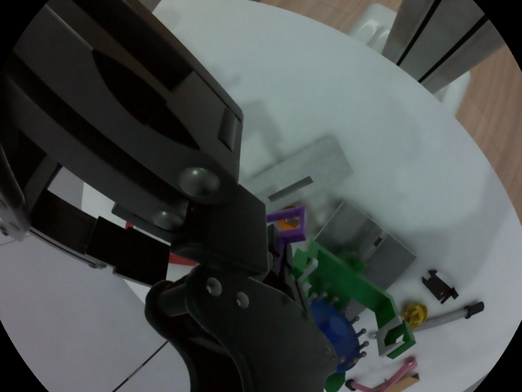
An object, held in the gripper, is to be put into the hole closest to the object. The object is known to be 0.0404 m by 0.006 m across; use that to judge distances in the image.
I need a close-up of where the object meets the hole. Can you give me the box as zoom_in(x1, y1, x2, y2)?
zoom_in(210, 140, 320, 250)
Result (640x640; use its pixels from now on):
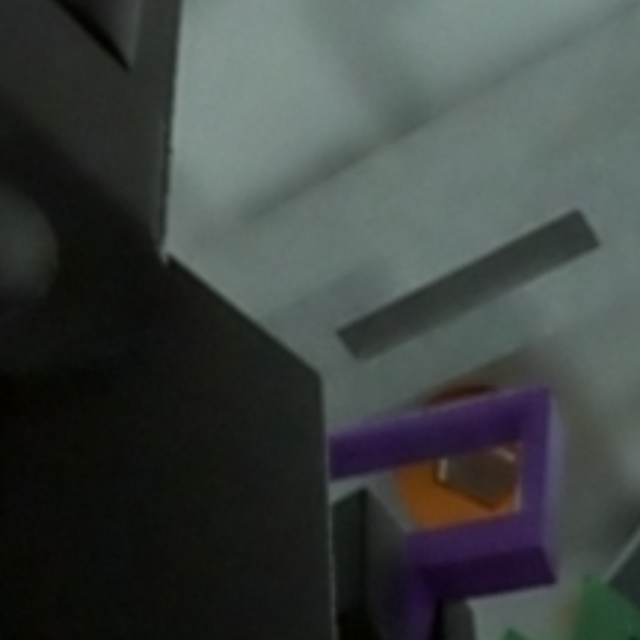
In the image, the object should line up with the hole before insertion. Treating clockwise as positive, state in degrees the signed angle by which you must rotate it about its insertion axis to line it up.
-11.7°
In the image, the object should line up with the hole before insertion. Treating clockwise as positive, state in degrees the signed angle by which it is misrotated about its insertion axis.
+11.7°
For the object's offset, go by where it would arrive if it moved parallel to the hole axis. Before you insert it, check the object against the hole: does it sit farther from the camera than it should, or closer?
Closer
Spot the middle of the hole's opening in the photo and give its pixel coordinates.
[463, 290]
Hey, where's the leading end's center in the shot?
[392, 428]
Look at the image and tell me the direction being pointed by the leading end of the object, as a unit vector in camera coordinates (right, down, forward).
[0.20, -0.56, 0.80]
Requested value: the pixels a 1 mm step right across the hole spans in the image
7.0
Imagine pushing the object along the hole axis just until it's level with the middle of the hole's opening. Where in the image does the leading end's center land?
[420, 276]
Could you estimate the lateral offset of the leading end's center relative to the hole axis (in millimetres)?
6 mm
